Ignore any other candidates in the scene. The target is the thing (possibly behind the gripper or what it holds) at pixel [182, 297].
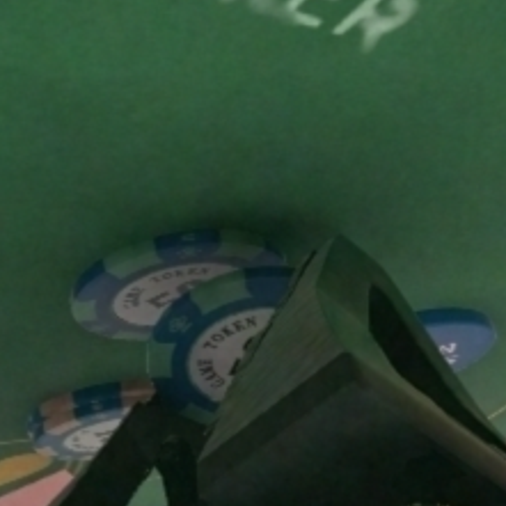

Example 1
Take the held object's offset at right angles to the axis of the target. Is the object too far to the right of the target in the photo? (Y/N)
Y
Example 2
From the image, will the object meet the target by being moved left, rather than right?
Yes
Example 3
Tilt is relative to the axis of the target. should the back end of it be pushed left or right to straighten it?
right
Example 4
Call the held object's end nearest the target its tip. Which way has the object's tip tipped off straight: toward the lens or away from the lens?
Away from the lens, by 22°.
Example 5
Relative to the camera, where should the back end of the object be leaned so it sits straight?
Away from the camera
